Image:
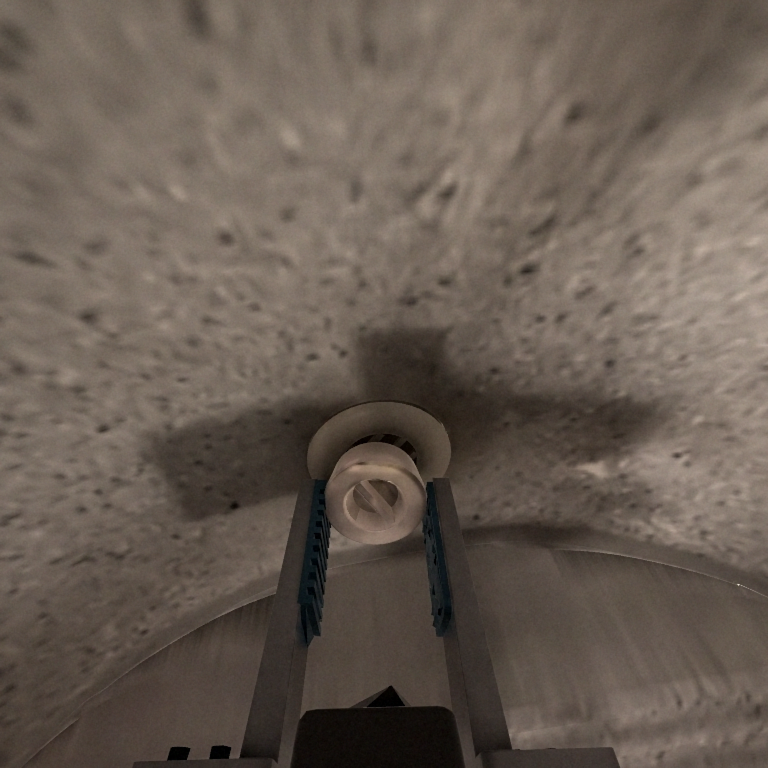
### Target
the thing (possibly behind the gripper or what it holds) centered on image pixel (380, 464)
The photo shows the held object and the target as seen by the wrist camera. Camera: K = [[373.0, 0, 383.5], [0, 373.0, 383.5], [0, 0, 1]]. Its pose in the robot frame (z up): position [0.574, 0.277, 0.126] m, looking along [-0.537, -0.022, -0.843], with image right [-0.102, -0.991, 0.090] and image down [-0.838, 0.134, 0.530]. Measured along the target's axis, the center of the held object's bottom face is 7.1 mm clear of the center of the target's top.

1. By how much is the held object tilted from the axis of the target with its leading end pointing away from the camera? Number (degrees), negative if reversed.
11
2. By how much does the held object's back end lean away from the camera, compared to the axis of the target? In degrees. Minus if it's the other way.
-11
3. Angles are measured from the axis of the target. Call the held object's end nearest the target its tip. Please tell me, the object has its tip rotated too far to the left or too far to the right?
Too far to the right.
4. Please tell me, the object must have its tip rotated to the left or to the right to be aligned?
To the left.
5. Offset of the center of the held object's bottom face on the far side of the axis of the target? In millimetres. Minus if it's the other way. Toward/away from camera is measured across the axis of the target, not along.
-1
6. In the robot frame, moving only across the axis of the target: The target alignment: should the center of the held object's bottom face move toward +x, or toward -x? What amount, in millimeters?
-x, 1 mm
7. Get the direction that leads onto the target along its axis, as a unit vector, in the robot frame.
[0.00, 0.00, -1.00]
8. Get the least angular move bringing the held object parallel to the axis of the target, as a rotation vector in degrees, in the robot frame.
[3, -11, 0]
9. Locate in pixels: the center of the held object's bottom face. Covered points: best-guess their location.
(375, 477)
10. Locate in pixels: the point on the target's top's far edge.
(384, 509)
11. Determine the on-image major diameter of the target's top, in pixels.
136 px
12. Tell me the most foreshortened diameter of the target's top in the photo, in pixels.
99 px
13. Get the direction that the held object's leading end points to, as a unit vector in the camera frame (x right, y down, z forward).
[-0.02, -0.36, 0.93]
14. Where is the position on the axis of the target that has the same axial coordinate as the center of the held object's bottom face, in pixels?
(382, 477)
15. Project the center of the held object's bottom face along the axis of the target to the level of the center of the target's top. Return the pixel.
(374, 464)
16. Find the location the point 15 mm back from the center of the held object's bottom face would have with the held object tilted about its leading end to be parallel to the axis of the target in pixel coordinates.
(378, 509)
